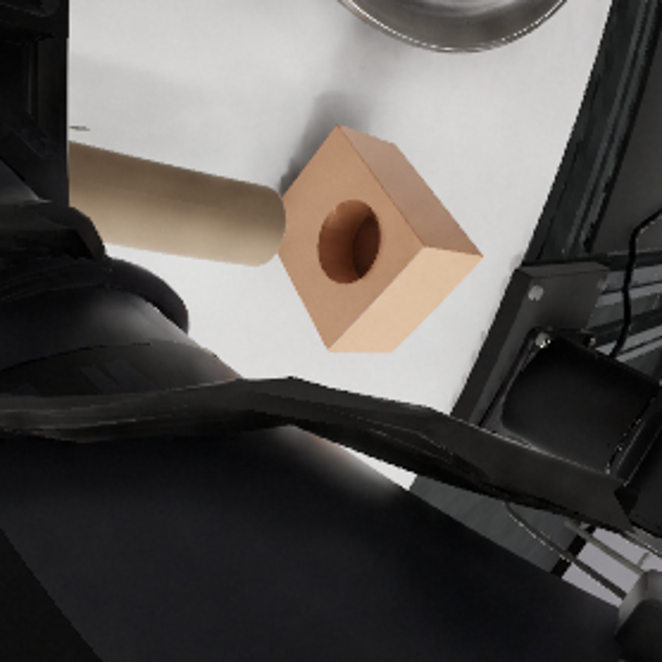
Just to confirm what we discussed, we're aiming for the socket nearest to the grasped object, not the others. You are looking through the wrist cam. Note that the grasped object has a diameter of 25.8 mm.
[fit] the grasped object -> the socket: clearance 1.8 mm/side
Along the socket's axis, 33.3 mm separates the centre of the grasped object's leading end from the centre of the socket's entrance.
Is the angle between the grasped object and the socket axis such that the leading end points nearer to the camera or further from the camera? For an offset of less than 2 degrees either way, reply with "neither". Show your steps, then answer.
If it were straight, the grasped object would be seen about 52° from end-on
It's seen about 57° from end-on
Its rear end leans 57 - 52 = 5° further from the camera, so its leading end points nearer to the camera
=> Nearer
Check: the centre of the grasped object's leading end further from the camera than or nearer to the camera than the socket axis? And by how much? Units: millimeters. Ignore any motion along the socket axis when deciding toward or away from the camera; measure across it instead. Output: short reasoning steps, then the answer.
Leading end at (265, 227), socket at (347, 241)
Gap along the axis ≈ 33.3 mm
Pushed straight in, it lands at (340, 241)
Its miss has a component of 7.2 px further from the camera
Scale that way ≈ 2.07 px/mm
Offset = 7.2 / 2.07 = 3.5 mm
=> Further, 3.5 mm
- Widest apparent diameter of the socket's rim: 86 px
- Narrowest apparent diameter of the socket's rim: 62 px
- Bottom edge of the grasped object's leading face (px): (258, 266)
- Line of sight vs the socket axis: 45 degrees
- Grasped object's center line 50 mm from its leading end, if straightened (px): (124, 196)
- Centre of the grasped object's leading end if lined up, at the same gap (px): (273, 227)
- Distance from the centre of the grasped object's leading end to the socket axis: 3.5 mm
